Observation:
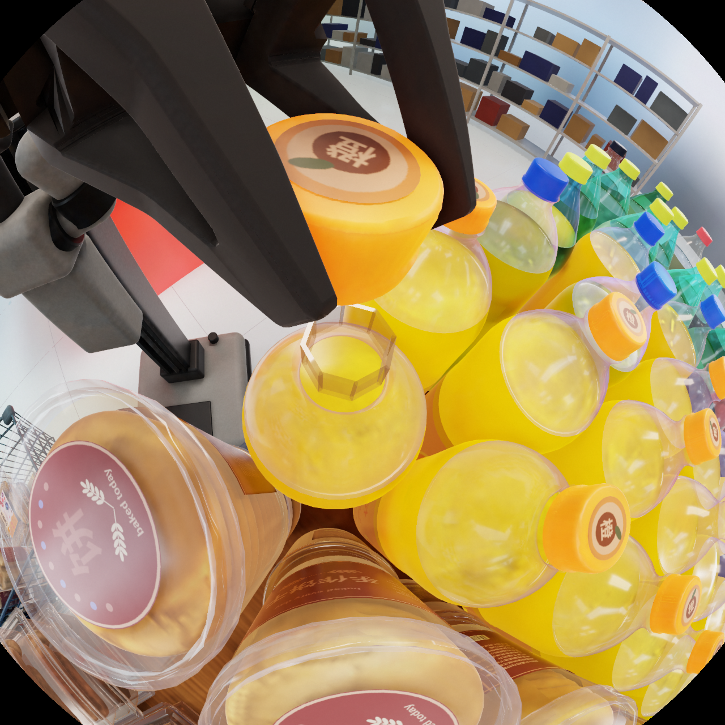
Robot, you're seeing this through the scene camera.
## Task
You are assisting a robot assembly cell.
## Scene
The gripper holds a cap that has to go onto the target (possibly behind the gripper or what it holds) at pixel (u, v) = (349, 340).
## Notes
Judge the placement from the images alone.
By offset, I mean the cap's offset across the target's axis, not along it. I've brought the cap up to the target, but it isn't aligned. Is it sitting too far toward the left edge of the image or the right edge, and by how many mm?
The left edge, 7 mm
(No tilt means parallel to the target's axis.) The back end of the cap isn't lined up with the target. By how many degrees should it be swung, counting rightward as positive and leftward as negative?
-7°
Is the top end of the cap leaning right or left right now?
Right
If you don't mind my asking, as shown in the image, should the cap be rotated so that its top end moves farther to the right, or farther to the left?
Its top end should move 7° farther to the left.
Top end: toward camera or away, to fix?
away
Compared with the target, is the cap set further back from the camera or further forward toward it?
Further back
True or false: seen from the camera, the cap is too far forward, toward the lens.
False
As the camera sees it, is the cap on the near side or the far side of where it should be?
the far side
